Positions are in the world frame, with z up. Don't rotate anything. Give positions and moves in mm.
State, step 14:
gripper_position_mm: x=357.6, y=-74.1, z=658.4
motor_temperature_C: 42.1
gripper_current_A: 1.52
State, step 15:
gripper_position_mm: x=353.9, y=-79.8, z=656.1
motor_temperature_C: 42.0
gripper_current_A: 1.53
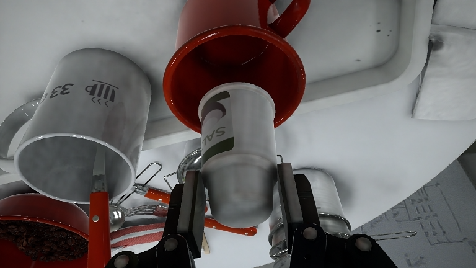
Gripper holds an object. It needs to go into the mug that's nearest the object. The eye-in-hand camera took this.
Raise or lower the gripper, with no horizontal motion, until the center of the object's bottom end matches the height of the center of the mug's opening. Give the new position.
x=353.9, y=-79.8, z=634.7
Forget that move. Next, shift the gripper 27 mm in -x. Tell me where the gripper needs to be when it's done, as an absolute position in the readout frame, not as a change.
x=326.9, y=-79.8, z=656.1
